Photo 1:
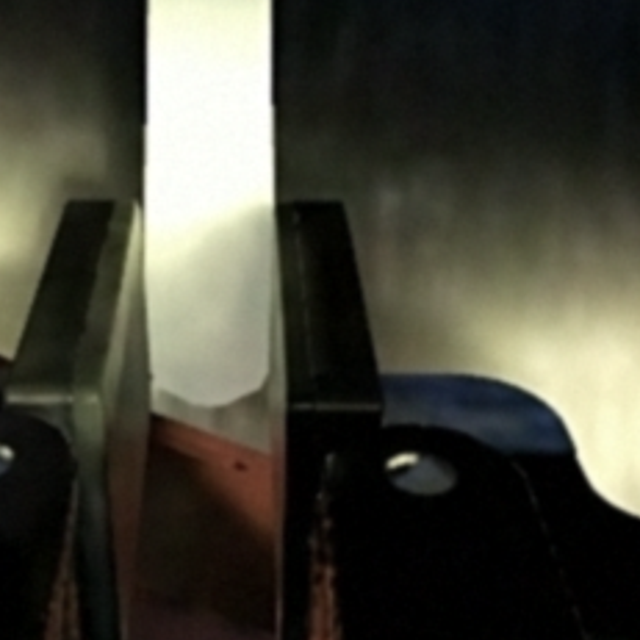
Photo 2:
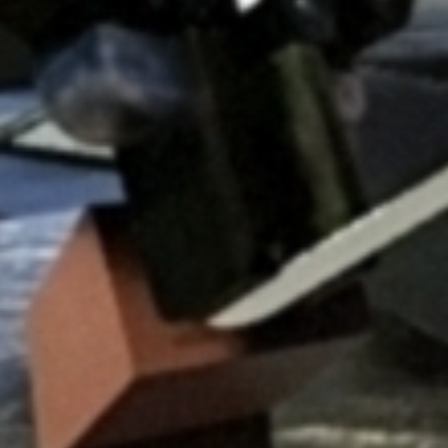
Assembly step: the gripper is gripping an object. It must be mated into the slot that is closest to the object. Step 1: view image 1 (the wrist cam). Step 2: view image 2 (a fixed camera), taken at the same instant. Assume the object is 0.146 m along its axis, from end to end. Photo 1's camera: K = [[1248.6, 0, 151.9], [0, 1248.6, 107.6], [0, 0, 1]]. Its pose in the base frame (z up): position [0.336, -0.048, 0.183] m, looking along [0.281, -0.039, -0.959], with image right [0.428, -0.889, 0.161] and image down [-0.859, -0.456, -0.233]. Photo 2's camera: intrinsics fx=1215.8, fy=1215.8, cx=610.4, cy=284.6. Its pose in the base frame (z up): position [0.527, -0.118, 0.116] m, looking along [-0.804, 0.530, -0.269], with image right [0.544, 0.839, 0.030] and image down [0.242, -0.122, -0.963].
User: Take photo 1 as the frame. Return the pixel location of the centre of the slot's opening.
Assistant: [185, 447]
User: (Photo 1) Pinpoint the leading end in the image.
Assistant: [211, 402]
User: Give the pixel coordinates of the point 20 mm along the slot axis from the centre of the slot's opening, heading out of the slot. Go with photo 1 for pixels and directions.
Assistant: [263, 277]
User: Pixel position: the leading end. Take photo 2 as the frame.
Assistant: [221, 322]
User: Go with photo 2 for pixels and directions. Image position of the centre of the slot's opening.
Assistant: [213, 334]
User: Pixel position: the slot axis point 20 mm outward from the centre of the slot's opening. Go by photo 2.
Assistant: [255, 293]
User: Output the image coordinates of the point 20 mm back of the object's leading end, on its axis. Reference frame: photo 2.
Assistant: [313, 268]
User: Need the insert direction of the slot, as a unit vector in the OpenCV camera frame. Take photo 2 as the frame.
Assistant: [-0.55, 0.32, 0.77]
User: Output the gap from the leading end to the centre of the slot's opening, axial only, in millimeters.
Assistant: 5.8 mm
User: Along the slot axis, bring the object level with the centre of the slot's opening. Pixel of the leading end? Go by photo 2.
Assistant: [210, 333]
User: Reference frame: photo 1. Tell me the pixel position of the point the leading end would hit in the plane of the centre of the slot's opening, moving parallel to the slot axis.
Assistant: [189, 449]
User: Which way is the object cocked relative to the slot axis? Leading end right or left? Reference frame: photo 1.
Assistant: right
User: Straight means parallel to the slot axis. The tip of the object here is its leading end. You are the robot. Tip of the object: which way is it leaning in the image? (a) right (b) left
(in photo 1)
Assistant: a
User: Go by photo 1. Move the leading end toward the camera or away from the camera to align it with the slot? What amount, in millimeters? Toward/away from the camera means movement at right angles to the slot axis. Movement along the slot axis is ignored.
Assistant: away, 0.1 mm
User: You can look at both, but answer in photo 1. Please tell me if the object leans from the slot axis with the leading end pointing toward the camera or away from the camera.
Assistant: away
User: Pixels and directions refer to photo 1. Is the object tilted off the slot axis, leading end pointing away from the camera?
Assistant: yes
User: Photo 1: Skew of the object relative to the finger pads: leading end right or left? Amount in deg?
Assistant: right, 2 deg
